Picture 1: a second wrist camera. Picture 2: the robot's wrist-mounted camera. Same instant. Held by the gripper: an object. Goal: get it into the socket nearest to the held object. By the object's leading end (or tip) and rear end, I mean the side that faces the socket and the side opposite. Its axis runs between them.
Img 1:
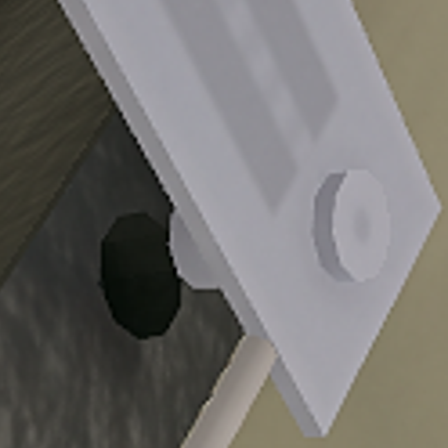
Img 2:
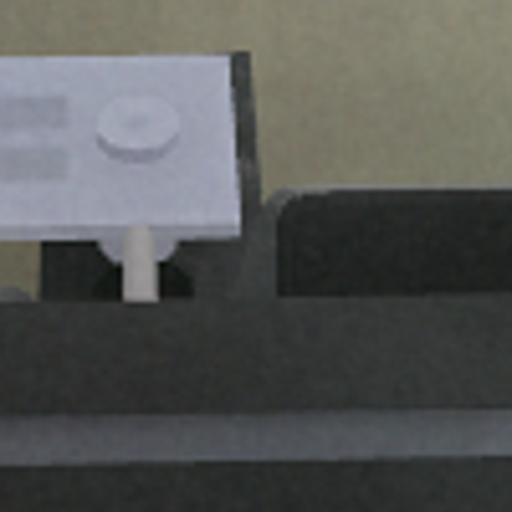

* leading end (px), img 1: [198, 239]
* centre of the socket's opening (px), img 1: [142, 275]
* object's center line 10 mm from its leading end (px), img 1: [334, 227]
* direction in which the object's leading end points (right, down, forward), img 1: [-0.76, -0.06, 0.64]
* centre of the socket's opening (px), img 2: [142, 294]
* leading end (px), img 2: [138, 240]
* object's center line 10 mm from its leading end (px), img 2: [137, 141]
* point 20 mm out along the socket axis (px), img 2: [116, 94]
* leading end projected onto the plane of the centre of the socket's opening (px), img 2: [142, 270]
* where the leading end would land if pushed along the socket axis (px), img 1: [160, 246]

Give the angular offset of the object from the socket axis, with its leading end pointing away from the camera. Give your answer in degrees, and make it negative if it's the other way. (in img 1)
-3

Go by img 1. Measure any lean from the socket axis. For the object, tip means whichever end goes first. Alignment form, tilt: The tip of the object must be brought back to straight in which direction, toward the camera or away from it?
The tip must be brought back 3° away from the camera.

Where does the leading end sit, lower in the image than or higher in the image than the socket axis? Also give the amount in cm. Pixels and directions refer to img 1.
higher, 0.2 cm

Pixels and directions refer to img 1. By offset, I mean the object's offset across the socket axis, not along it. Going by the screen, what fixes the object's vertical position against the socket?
Bring it lower

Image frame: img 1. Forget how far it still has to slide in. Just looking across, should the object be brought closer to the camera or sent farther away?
closer

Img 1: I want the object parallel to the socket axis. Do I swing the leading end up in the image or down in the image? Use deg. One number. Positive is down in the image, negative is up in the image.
4
